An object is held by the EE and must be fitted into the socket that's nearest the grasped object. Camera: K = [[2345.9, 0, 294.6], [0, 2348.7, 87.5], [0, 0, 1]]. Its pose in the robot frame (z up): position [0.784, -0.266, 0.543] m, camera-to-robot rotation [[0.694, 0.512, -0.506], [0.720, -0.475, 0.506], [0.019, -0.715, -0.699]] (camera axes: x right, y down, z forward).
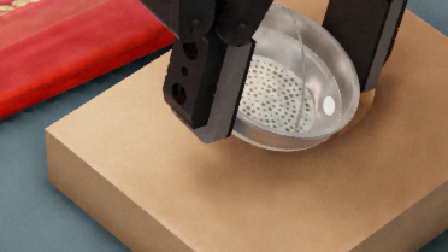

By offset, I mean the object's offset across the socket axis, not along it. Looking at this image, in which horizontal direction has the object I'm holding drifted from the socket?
To the left.
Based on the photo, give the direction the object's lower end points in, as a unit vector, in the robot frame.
[-0.30, -0.21, -0.93]
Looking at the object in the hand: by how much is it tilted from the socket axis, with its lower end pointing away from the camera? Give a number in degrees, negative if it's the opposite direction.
4.0
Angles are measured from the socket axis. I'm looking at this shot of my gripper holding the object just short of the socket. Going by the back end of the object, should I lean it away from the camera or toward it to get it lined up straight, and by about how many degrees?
Away from the camera, 4.0°
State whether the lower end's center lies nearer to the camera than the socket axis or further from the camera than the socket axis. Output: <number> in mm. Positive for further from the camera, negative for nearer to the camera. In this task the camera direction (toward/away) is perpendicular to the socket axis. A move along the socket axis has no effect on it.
-16
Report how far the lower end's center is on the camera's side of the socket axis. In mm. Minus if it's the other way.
16
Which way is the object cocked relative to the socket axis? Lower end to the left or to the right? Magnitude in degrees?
left, 21.0°
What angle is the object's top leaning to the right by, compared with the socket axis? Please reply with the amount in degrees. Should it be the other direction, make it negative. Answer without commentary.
21.0
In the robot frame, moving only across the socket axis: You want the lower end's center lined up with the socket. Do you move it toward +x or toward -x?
-x
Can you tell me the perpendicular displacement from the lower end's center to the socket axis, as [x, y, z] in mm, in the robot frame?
[-5.3, 17.3, 0.0]
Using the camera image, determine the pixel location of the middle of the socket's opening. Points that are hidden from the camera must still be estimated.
(289, 84)
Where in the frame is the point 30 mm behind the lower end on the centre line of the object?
(298, 36)
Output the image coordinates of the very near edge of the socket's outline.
(289, 145)
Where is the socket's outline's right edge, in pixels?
(374, 86)
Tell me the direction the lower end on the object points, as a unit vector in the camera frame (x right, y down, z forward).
[-0.38, 0.61, 0.69]
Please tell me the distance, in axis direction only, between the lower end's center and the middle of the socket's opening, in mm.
9 mm
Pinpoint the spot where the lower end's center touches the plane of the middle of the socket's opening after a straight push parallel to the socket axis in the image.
(260, 121)
